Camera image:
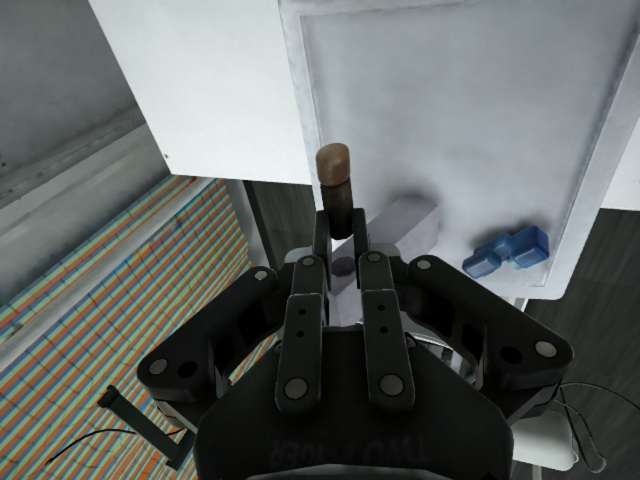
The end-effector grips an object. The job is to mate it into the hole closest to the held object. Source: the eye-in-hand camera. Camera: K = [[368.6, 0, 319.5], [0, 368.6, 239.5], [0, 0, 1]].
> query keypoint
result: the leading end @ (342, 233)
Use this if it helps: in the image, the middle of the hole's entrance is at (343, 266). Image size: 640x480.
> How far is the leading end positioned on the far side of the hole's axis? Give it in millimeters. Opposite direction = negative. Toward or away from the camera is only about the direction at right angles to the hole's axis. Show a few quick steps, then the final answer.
Leading end at (342, 233), hole at (343, 266)
Gap along the axis ≈ 22.0 mm
Pushed straight in, it lands at (347, 263)
Its miss has a component of 2.1 px farther from the camera
Scale that way ≈ 1.25 px/mm
Offset = 2.1 / 1.25 = 1.7 mm
Answer: 1.7
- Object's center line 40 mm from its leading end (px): (331, 163)
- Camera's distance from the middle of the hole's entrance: 20.4 cm
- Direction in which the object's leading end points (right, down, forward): [0.15, 0.76, 0.63]
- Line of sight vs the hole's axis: 46 deg
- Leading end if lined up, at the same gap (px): (338, 235)
